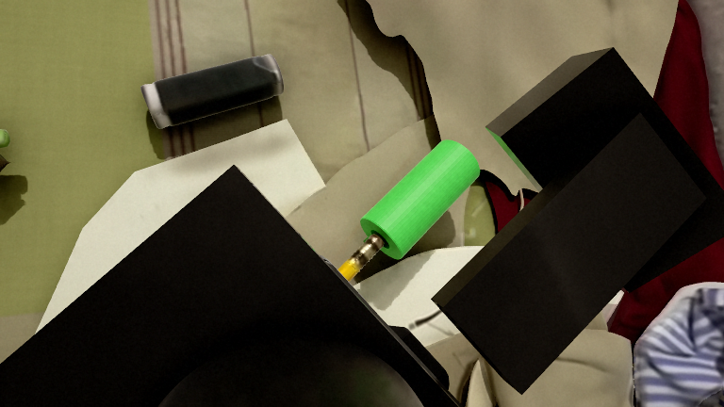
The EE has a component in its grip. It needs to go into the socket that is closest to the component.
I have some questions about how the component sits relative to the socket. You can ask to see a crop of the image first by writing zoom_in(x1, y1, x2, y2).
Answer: zoom_in(310, 190, 410, 290)
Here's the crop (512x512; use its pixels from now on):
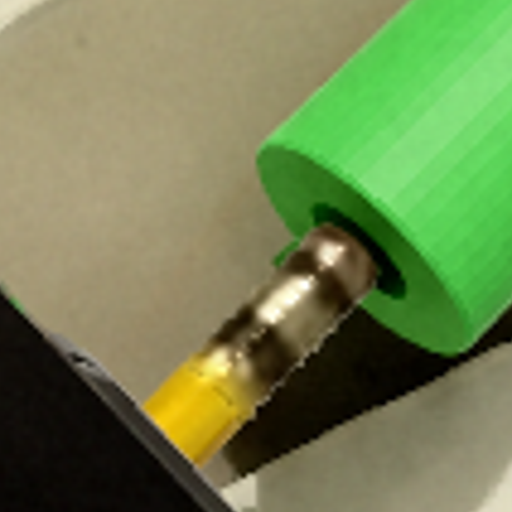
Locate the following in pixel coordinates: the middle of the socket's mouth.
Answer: [358, 251]
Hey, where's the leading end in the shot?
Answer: [350, 251]
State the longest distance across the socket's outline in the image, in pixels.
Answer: 130 px
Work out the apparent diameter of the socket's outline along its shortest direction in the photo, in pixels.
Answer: 38 px
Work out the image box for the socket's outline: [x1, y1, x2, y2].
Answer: [311, 203, 407, 298]
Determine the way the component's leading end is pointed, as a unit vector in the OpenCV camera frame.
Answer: [0.67, -0.65, 0.35]
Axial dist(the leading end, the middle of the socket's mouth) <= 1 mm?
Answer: no
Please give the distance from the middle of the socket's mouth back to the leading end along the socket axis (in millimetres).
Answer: 2.7 mm
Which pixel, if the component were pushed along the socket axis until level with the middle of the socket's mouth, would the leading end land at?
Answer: [369, 231]
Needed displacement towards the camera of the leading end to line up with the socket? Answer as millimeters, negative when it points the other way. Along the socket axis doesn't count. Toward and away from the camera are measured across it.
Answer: -7.0
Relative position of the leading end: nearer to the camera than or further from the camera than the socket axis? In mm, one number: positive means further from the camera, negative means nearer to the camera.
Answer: -7.0
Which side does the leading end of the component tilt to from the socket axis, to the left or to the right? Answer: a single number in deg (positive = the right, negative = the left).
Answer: -1
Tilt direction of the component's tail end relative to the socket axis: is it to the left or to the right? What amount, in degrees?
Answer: right, 1°
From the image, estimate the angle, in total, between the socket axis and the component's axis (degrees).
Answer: 2°
